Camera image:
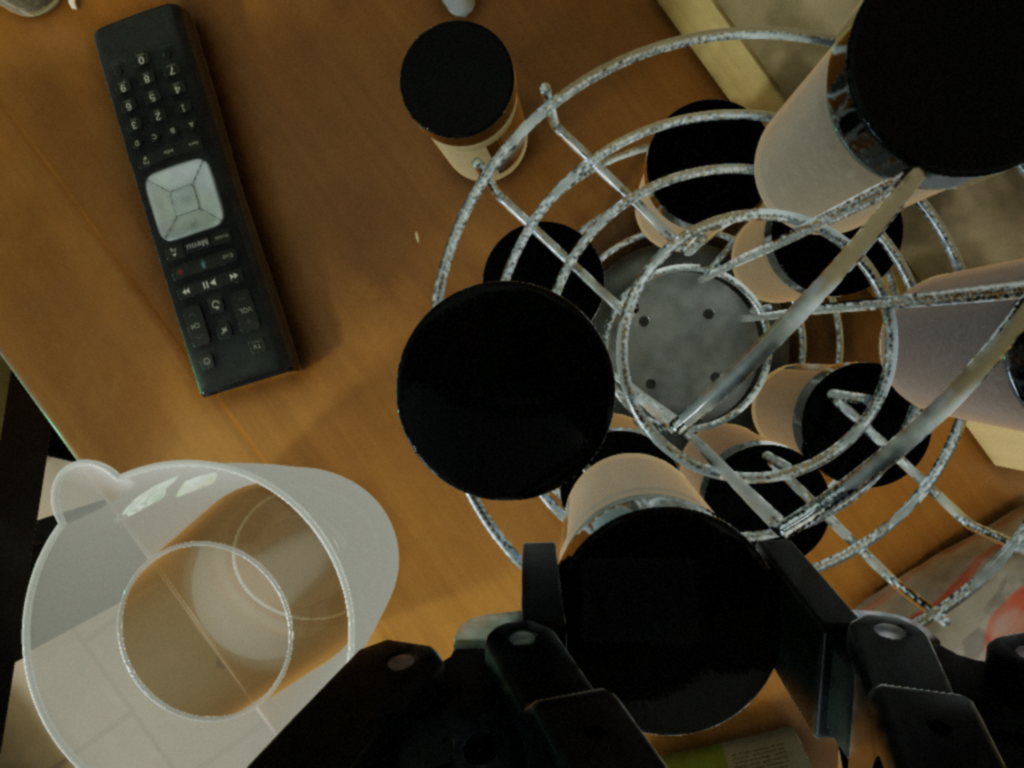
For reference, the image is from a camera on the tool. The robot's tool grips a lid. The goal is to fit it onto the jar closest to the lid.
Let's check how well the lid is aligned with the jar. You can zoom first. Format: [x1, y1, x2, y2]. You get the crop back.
[490, 440, 800, 750]
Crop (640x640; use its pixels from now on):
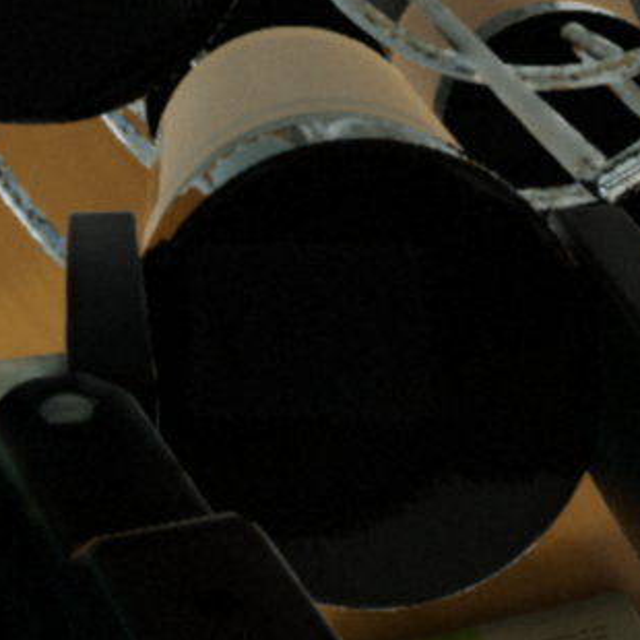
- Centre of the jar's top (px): (336, 308)
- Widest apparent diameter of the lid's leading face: 444 px
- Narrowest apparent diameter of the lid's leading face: 436 px
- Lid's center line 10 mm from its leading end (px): (362, 368)
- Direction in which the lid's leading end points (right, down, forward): [0.04, 0.00, 1.00]
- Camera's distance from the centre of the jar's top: 17.8 cm
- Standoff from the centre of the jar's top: 8.3 mm
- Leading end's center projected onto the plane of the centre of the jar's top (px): (339, 312)
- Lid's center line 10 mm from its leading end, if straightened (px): (356, 372)
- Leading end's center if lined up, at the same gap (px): (343, 334)
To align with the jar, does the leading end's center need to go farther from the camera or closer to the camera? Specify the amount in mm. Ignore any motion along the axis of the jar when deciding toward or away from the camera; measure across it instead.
0.5 mm closer
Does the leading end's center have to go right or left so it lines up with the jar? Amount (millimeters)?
0.2 mm left
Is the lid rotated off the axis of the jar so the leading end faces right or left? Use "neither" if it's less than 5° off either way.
neither
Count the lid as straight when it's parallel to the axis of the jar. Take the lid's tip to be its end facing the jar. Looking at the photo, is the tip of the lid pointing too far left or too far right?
It's pointing too far left.
